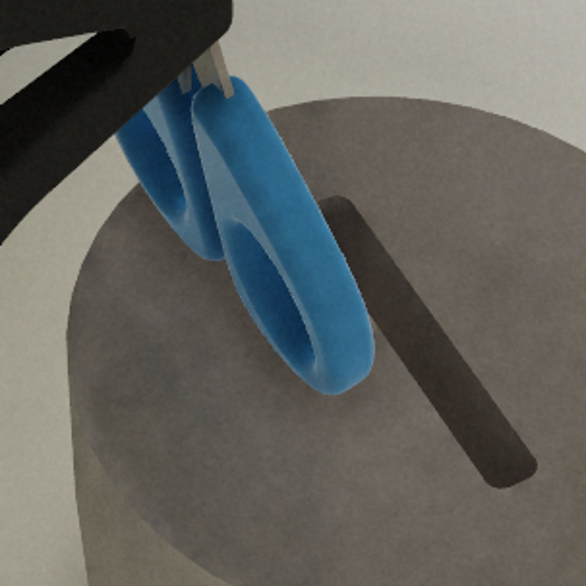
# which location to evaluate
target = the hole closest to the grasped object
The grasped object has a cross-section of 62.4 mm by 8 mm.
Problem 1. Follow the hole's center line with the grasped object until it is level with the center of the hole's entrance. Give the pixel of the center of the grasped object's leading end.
[248, 334]

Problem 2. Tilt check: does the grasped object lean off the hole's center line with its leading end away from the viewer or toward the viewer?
Away

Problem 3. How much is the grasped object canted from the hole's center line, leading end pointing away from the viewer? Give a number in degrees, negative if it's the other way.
7

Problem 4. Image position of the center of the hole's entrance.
[415, 335]

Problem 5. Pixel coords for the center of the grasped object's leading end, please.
[251, 287]

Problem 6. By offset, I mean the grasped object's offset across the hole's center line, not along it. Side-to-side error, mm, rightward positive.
-26 mm

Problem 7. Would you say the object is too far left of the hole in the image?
Yes

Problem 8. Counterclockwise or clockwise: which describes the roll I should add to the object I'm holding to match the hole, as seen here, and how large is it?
Clockwise, 6°.

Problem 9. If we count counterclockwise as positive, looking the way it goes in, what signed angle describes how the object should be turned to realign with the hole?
-6°

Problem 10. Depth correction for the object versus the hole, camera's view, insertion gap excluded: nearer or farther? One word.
farther

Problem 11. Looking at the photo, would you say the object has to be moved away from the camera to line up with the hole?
Yes

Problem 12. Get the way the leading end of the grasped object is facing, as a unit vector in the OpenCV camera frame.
[-0.03, 0.51, 0.86]

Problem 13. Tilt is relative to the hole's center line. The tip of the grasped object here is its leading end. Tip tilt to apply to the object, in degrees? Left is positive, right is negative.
+10°

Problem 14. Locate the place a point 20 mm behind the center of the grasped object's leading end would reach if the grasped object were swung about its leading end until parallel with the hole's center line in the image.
[257, 201]

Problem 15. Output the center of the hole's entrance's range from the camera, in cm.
29.8 cm

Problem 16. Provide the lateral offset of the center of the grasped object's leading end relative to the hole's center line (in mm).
27
